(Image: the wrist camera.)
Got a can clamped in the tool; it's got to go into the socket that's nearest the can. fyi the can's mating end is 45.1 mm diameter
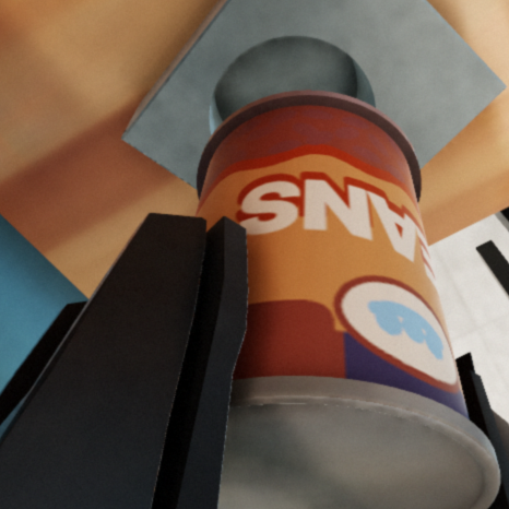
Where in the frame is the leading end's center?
[308, 189]

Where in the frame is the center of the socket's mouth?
[293, 121]

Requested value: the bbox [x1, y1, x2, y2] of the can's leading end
[198, 90, 419, 264]

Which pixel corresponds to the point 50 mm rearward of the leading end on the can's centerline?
[304, 430]

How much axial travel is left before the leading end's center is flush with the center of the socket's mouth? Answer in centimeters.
4.0 cm

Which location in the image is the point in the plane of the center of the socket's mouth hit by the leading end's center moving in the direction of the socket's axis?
[292, 120]

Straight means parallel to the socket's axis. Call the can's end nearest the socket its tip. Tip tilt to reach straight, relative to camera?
9° away from the camera.

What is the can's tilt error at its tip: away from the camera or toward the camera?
The tip is off by 9° toward the camera.

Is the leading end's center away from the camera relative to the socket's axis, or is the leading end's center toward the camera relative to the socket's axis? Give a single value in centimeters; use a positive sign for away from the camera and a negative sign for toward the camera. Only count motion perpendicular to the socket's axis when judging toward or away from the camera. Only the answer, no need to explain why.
0.0

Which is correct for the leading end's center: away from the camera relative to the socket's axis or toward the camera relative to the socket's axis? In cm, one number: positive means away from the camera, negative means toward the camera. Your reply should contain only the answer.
0.0
